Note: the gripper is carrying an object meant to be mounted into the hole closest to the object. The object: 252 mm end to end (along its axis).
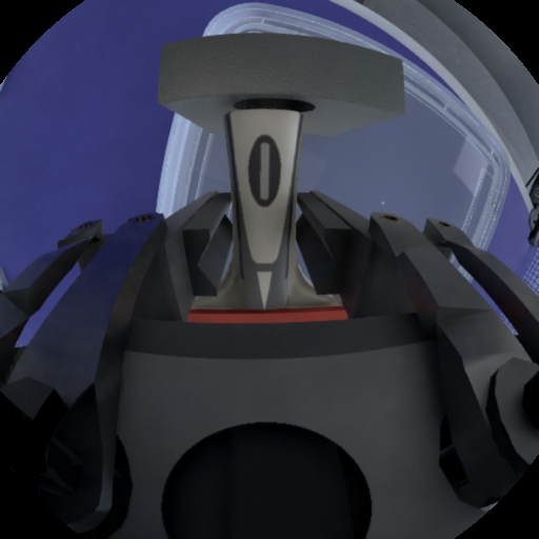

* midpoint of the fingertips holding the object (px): x=263, y=212
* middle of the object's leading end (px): x=264, y=113
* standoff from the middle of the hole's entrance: 4 mm

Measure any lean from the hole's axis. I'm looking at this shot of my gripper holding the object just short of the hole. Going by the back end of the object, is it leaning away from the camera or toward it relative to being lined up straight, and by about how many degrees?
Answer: Away from the camera, 3°

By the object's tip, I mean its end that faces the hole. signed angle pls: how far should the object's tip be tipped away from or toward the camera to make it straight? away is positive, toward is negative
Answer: +3°
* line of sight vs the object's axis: 80°

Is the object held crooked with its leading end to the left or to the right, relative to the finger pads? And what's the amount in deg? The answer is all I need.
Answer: 0°
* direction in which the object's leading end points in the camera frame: [0.01, -0.87, -0.50]
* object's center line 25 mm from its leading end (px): x=264, y=168
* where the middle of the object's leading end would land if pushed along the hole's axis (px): x=264, y=104
